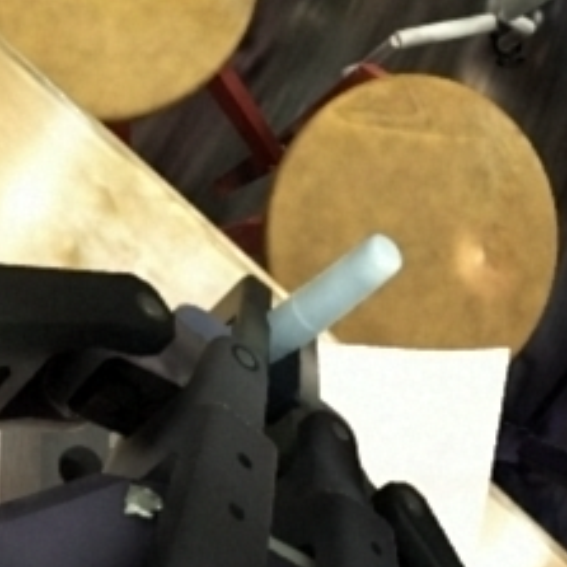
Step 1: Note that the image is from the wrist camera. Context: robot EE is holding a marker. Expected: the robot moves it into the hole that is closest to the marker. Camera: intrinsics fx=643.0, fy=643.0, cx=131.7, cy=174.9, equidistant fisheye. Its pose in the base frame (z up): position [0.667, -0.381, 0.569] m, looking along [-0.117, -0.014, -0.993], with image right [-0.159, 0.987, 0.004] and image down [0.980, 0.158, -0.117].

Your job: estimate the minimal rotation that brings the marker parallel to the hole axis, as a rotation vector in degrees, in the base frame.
[0, 2, -1]
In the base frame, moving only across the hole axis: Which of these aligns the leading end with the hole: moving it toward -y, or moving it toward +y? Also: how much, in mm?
0 mm
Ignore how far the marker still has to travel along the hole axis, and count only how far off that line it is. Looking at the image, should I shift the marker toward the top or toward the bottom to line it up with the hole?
Shift it toward the bottom of the image.
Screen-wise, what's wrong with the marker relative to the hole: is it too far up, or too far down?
It's too far up on the screen.
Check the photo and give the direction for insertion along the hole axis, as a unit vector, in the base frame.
[0.57, -0.39, -0.72]
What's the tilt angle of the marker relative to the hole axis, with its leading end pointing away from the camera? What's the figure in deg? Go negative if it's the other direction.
-1
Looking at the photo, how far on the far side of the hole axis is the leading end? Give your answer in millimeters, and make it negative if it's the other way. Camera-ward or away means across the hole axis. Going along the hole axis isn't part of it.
2
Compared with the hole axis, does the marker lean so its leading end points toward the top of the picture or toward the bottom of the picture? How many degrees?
down, 2°
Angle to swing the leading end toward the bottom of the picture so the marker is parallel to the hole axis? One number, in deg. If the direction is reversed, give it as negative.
-2
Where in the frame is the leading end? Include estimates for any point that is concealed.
(111, 447)
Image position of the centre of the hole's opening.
(81, 469)
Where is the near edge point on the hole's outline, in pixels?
(61, 479)
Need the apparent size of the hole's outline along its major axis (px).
49 px
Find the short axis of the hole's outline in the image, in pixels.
43 px
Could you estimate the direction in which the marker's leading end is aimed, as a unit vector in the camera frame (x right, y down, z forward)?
[-0.48, 0.61, 0.63]
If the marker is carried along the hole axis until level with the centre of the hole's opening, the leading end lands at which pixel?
(83, 461)
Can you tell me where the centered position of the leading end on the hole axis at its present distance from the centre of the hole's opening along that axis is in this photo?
(109, 455)
